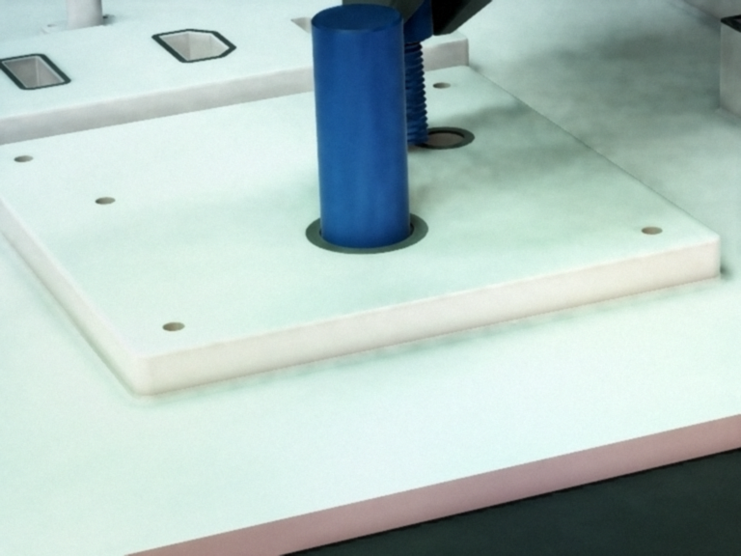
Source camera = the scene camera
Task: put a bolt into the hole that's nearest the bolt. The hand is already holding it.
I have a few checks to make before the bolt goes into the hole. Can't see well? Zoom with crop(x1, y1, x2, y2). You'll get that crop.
crop(350, 50, 520, 220)
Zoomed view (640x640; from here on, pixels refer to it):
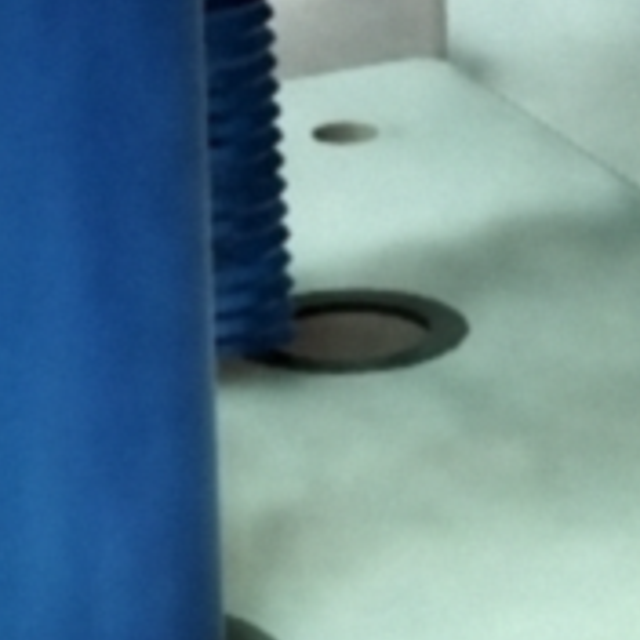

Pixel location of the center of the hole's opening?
[346, 330]

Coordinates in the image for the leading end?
[219, 339]

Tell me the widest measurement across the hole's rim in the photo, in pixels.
167 px

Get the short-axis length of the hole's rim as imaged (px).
58 px

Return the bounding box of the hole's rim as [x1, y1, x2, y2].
[263, 301, 429, 359]

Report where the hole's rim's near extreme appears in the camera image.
[347, 360]

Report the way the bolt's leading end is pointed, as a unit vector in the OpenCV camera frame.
[0.08, 0.96, 0.28]

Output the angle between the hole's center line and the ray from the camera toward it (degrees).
70°

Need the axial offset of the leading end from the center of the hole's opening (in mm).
1.7 mm

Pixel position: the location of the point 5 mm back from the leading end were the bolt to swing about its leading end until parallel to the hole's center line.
[216, 248]

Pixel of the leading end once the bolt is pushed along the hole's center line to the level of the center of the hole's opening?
[220, 371]

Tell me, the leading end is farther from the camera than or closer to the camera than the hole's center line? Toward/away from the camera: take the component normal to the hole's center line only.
Closer

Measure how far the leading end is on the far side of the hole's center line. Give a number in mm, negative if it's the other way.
-5.4

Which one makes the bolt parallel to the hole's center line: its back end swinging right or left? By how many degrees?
Right, 2°

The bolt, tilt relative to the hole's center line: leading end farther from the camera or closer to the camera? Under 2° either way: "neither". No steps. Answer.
Closer

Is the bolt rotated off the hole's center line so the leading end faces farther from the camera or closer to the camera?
Closer
